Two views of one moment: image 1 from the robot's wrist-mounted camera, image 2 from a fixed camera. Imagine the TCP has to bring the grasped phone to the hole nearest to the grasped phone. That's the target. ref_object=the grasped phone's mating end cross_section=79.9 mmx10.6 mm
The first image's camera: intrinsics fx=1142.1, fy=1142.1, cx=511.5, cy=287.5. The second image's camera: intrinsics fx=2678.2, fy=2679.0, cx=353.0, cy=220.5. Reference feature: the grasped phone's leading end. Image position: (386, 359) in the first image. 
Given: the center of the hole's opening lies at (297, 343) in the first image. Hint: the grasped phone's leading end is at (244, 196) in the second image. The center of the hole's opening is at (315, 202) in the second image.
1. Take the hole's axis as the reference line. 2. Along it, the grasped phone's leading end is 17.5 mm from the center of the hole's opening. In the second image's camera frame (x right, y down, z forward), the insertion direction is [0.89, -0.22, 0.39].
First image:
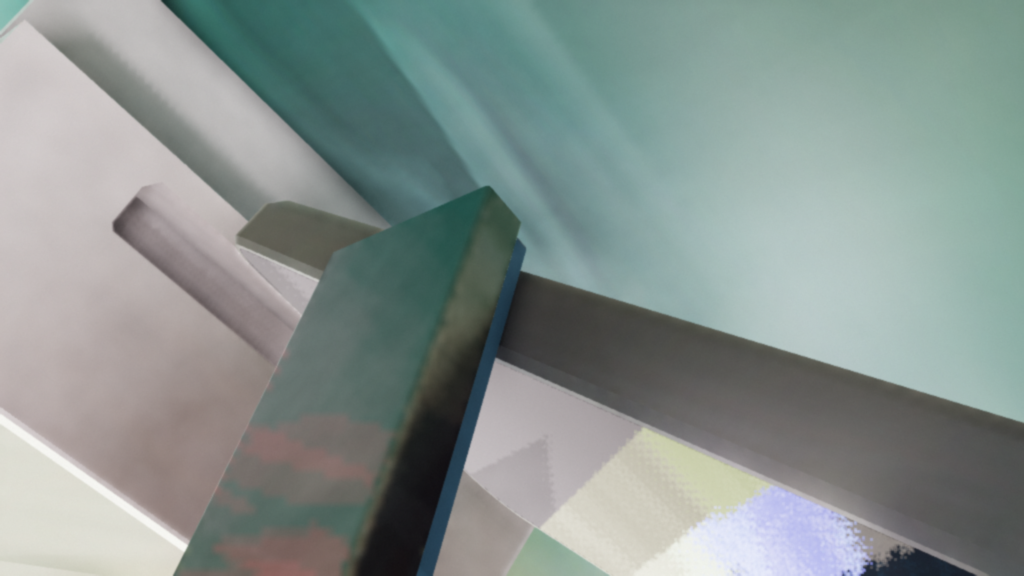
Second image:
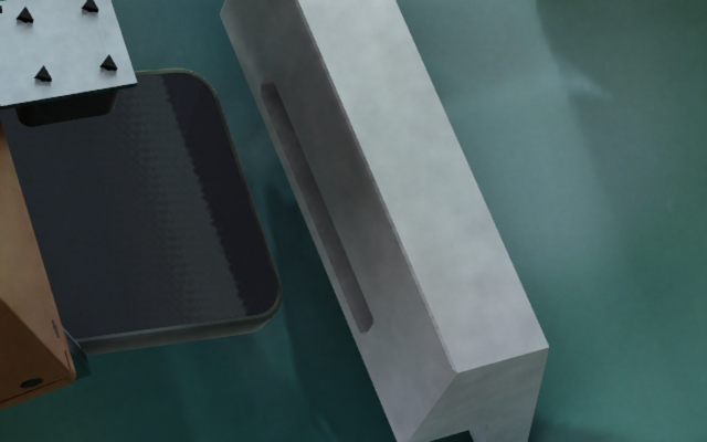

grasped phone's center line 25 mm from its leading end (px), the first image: (451, 393)
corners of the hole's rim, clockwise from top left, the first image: (153, 174), (454, 440), (422, 489), (107, 226)
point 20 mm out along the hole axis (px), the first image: (347, 348)
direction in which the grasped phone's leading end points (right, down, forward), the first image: [-0.52, -0.17, 0.84]
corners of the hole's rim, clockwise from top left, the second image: (268, 68), (374, 321), (362, 339), (258, 90)
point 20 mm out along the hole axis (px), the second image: (250, 218)
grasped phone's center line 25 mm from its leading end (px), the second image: (164, 204)
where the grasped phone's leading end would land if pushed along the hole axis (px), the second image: (300, 182)
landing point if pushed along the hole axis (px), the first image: (342, 354)

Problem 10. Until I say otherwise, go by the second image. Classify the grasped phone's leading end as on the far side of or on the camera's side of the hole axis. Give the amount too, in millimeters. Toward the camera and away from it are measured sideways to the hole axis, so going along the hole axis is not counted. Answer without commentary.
7 mm to the far side

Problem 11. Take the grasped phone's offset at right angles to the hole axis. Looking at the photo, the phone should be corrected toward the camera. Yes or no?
Yes

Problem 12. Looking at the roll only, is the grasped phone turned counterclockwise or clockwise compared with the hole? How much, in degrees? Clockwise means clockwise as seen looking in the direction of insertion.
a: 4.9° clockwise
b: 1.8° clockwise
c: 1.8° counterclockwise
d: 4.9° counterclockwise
b

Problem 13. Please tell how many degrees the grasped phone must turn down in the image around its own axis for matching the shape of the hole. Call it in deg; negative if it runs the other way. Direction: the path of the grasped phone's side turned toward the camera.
-1.8

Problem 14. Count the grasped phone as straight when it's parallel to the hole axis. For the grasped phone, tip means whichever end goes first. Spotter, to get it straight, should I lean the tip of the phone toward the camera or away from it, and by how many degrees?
Toward the camera, 8.4°

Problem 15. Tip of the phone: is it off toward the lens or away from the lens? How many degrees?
Away from the lens, 8.4°

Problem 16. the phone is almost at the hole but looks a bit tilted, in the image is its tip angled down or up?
its tip is angled down.

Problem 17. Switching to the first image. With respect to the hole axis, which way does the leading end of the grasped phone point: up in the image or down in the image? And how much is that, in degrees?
10.2° up

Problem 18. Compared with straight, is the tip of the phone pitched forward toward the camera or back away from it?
The tip is pitched back away from the camera.

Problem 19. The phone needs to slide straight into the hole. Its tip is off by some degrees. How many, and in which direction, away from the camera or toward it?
3.0 degrees, away from the camera.
